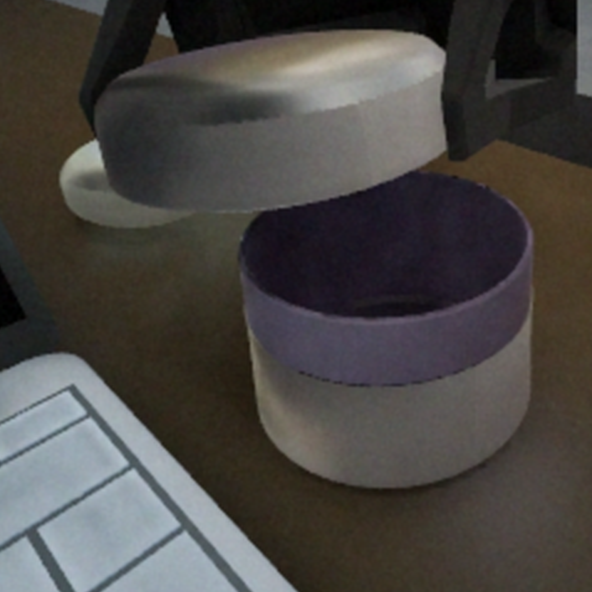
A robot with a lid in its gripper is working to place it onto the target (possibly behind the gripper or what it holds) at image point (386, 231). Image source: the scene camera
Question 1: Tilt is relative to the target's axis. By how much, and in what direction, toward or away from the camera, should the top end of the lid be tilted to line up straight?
5° toward the camera

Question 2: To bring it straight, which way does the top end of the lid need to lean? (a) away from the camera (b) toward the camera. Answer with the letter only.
b

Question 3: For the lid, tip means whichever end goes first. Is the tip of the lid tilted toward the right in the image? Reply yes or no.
yes

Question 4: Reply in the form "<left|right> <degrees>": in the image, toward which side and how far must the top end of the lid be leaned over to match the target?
right 4

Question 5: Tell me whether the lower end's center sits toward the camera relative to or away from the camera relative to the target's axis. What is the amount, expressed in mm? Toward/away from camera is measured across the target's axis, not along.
away, 6 mm

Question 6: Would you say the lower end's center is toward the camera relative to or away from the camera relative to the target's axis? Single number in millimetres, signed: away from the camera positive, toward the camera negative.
6

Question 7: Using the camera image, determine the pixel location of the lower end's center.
(291, 146)

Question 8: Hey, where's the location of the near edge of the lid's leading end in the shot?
(283, 214)

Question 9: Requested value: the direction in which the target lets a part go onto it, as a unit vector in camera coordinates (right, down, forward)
[0.02, 0.88, 0.47]

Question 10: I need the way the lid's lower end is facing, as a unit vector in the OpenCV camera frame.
[0.09, 0.91, 0.40]

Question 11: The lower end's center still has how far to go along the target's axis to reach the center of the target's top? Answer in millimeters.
19 mm

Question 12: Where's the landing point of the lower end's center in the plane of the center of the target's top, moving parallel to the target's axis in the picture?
(301, 226)

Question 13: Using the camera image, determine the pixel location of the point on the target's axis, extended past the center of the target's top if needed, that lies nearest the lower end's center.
(382, 150)
